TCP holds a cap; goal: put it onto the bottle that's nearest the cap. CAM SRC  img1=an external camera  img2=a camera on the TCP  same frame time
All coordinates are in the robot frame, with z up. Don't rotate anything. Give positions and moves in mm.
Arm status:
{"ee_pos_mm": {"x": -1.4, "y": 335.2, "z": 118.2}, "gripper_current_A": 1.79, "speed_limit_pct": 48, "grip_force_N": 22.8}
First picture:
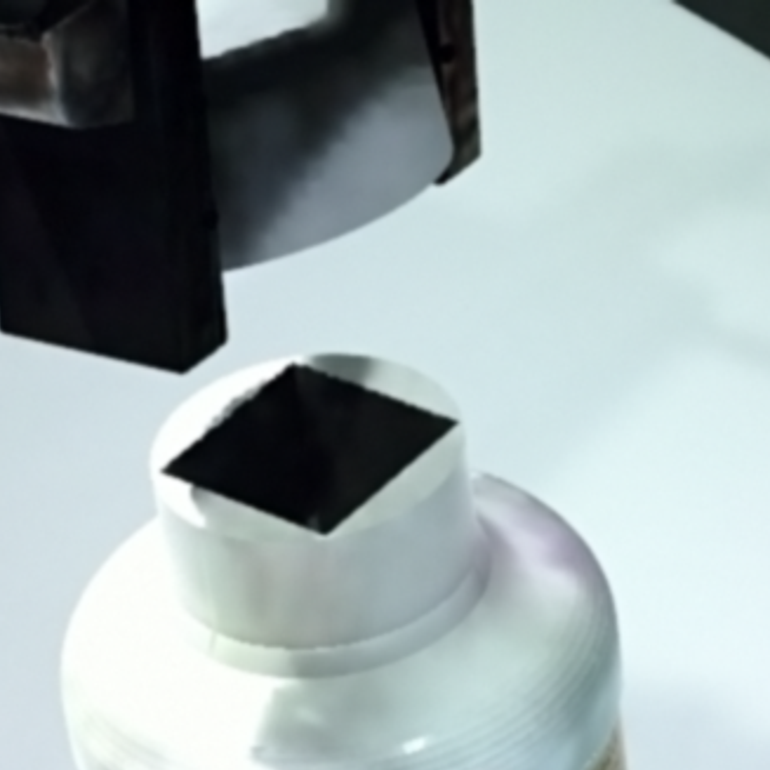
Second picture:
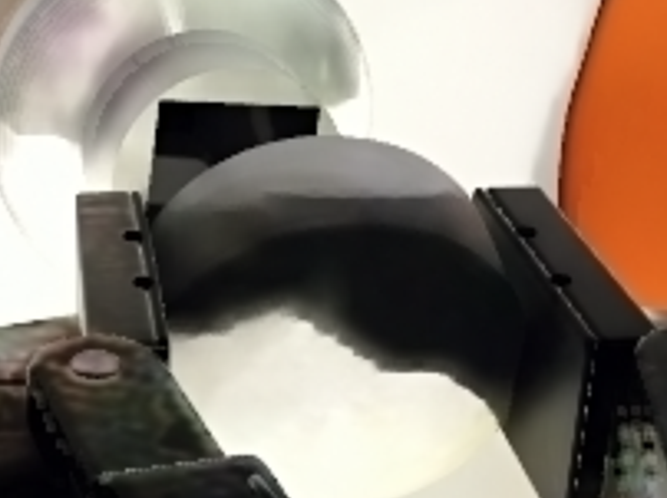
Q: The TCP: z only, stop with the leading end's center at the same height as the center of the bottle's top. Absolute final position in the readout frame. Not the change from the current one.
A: {"x": -1.4, "y": 335.2, "z": 89.2}

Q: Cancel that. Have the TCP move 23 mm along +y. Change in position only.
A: {"x": 0.0, "y": 23.0, "z": 0.0}
